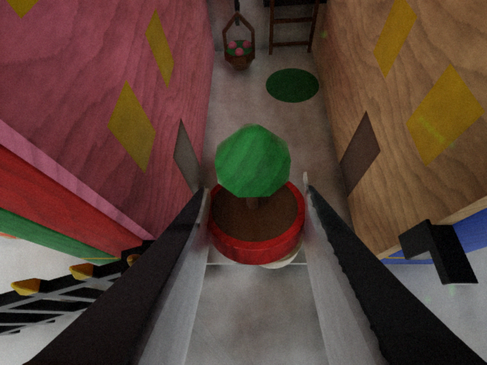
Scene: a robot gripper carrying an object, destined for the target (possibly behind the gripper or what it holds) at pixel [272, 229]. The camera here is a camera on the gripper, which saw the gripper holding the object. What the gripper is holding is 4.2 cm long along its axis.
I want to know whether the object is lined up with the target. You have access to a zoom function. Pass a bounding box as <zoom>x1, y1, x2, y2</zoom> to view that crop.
<zoom>130, 100, 360, 330</zoom>
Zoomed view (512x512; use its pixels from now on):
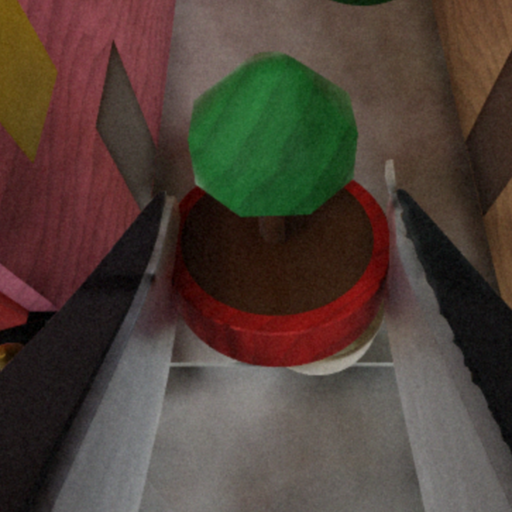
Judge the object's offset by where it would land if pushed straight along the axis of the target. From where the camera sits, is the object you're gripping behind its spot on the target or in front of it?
In front
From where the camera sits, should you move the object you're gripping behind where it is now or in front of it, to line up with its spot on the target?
Behind
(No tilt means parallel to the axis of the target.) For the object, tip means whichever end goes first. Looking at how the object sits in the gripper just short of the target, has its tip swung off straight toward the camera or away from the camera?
Its tip has swung 16° toward the camera.
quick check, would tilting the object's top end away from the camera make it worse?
yes
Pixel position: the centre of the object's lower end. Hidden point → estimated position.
[277, 268]
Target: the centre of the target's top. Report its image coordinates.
[317, 286]
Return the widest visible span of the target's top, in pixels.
140
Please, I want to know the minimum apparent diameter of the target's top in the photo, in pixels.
130
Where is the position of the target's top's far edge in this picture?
[318, 224]
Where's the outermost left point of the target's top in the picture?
[248, 282]
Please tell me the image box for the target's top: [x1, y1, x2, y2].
[248, 224, 386, 357]
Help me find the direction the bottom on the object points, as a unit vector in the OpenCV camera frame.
[0.06, 0.72, 0.69]
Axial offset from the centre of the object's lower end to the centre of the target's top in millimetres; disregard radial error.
18.5 mm
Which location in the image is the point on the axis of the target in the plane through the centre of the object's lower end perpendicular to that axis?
[321, 253]
